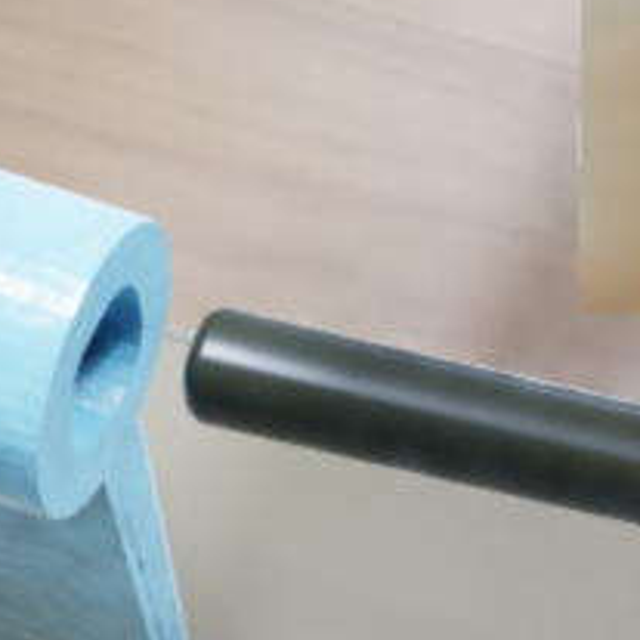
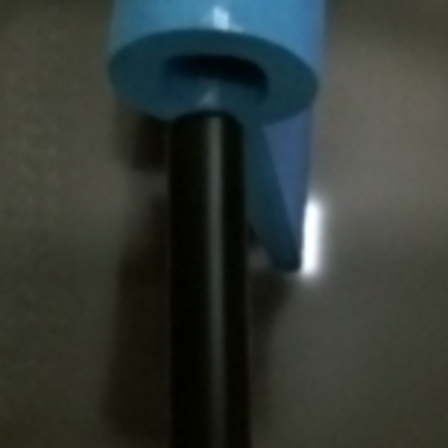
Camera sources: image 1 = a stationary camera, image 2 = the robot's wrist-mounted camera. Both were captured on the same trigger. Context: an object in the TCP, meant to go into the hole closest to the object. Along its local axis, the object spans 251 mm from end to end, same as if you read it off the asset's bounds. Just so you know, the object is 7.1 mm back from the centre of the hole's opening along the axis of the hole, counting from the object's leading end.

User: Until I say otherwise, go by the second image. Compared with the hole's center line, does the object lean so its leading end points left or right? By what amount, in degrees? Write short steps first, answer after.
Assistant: Leading end at (205, 122)
30 mm back along its center line: (210, 410)
If it were straight, that would be at (178, 409)
The difference has a component of 32.4 px right
At about 10.68 px/mm, that's 32.4 / 10.68 = 3.0 mm
Its rear end leans asin(3.0 / 30) = 6° that way, so its leading end points left
=> Left, 6°
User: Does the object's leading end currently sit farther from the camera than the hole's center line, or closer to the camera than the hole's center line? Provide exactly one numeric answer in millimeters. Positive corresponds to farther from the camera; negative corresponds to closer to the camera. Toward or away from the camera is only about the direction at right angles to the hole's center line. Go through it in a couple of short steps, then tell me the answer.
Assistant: The second image: leading end at (205, 122), hole at (212, 82)
The first image: leading end at (193, 361), hole at (105, 370)
Let g be the gap along the axis, d the offset away from the second image's camera, and s the offset to the right in the second image
s ≈ -0.3 mm
In the second image it looks 4.1 mm out along the axis: 0.88 g + 0.48 d = 4.1
In the first image it looks -2.6 mm across the axis (down is positive): 0.63 d - 0.78 s = -2.6
Solving: g = 7.1 mm, d = -4.5 mm
=> -4.5
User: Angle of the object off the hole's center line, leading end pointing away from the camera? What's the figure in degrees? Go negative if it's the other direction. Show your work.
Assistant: Leading end at (205, 122)
30 mm back along its center line: (210, 410)
If it were straight, that would be at (178, 409)
The difference has a component of 0.7 px closer to the camera
At about 2.4 px/mm, that's 0.7 / 2.4 = 0.3 mm
Its rear end leans asin(0.3 / 30) = 1° that way, so its leading end points farther from the camera
=> +1
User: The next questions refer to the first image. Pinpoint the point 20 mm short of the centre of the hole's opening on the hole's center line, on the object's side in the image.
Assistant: (361, 454)
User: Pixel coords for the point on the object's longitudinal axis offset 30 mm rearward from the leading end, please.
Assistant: (600, 456)
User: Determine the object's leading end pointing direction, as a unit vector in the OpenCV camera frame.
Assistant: [-0.97, -0.22, 0.14]
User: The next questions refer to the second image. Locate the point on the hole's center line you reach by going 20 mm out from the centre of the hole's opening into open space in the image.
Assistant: (196, 255)
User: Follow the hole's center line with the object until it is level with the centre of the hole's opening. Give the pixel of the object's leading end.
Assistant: (211, 61)
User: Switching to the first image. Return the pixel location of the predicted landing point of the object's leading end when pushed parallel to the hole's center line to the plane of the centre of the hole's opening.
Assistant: (102, 331)
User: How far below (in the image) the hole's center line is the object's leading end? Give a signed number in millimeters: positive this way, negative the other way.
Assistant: -2.6
